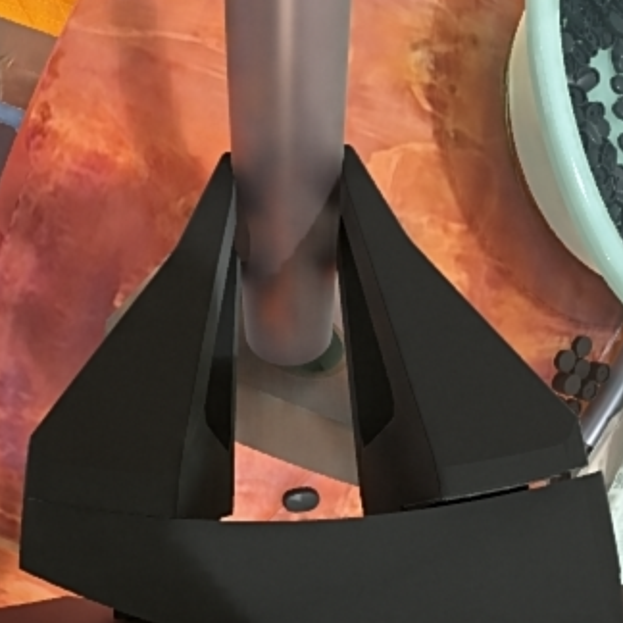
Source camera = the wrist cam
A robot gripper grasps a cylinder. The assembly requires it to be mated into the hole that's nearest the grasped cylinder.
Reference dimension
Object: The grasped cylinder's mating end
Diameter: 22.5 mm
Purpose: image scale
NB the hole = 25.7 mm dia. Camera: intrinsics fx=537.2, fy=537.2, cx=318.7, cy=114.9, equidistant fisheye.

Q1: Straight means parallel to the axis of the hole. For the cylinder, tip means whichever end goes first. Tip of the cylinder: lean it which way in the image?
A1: Left

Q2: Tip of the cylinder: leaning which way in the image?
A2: Right

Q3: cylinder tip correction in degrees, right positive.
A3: -15

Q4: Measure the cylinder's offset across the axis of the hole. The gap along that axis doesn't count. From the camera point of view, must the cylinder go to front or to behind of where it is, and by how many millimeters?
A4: To behind, 6.7 mm

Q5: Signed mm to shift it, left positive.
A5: -3.4 mm

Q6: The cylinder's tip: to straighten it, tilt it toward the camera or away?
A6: Toward, by 13°.

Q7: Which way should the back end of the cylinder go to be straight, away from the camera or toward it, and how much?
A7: Away from the camera, 13 degrees.
